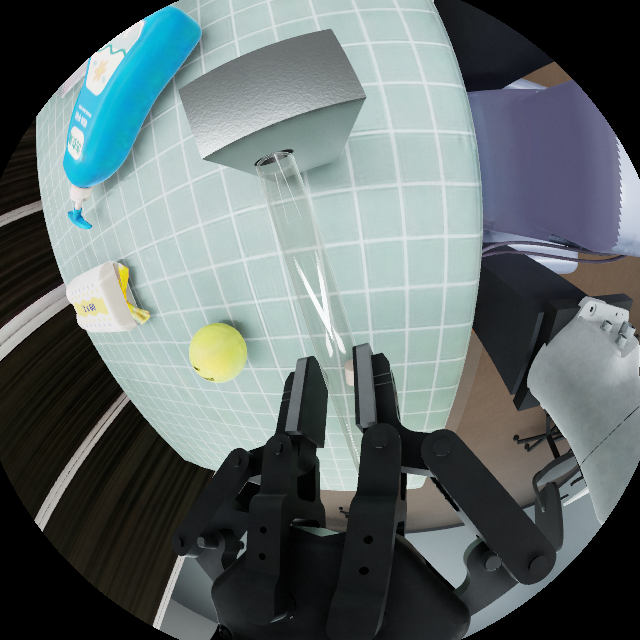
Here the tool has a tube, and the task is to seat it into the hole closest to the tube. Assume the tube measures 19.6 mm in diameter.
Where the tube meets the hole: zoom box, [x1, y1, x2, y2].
[170, 120, 390, 340]
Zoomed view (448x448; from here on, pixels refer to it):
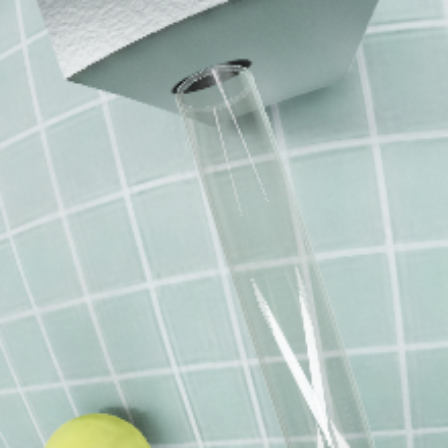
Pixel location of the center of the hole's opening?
(211, 77)
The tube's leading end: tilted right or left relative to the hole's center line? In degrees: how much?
right, 2 degrees
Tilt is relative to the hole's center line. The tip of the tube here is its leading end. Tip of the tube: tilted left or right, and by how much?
Right by 2°
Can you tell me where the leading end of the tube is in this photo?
(214, 87)
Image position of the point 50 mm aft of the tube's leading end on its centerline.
(276, 274)
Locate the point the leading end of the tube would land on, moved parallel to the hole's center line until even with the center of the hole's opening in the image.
(209, 76)
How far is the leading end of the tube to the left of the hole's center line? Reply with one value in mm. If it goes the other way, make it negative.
+0.4
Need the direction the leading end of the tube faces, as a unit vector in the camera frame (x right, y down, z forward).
[-0.31, -0.94, -0.12]
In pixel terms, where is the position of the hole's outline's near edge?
(208, 67)
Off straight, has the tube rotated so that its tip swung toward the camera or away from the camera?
Away from the camera
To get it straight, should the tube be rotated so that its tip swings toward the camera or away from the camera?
Toward the camera
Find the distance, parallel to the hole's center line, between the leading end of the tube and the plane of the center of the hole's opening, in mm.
3.3 mm
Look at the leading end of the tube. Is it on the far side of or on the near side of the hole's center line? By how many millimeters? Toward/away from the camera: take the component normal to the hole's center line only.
Unclear from this view: probably between 10.0 mm to the near side and 0.0 mm. I'd look again from closer, or from another side.
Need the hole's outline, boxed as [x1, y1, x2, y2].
[171, 59, 251, 94]
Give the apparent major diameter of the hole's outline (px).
85 px
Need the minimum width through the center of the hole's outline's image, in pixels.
19 px
